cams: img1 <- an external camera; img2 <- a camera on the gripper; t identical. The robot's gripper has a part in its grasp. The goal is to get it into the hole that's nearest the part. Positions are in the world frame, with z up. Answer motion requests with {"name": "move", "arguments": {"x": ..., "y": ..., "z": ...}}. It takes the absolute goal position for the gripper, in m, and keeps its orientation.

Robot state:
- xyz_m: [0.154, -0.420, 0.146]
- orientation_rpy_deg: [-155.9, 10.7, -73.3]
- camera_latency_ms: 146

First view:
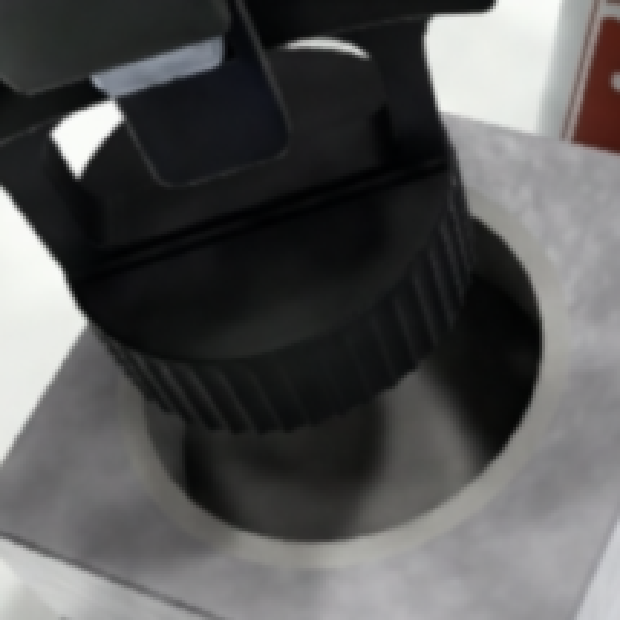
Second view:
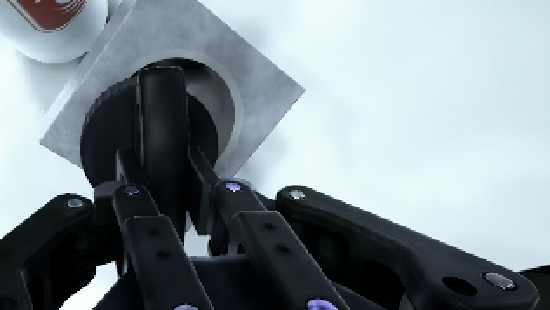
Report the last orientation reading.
[-155.9, 10.7, -73.3]
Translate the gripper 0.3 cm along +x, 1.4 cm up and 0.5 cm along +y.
{"name": "move", "arguments": {"x": 0.157, "y": -0.415, "z": 0.160}}
